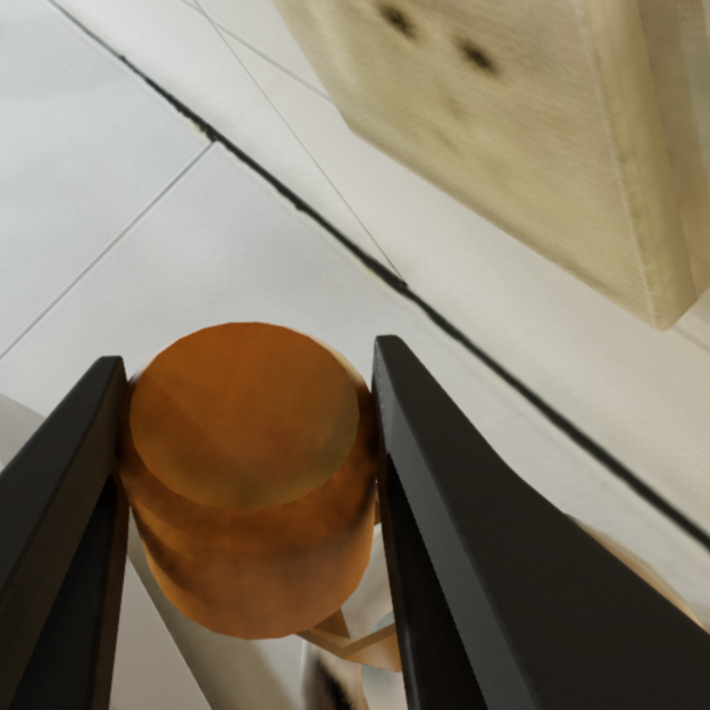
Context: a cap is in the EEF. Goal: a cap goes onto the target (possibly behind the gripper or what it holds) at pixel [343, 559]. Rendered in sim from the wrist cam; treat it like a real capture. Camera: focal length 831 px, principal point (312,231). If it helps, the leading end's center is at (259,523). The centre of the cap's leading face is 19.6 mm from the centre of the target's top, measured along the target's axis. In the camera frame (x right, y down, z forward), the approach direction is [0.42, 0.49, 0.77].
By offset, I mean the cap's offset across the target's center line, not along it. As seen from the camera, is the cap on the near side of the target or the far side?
far
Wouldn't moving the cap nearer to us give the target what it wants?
Yes
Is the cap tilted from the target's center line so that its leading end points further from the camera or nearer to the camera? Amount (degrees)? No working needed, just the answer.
further, 17.3°
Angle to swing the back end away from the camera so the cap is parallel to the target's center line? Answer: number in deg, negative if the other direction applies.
17.3
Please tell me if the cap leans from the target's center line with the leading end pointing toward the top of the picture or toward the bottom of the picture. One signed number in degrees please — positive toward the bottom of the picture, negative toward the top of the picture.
25.8
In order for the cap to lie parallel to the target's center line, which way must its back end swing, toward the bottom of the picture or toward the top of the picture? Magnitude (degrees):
down, 25.8°
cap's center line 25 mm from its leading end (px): (257,423)
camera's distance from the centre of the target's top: 14.5 cm
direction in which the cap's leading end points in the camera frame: [-0.04, 0.75, 0.67]
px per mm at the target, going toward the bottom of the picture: 6.5
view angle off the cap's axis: 28.9°
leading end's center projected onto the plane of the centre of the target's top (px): (314,549)
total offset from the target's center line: 5.7 mm
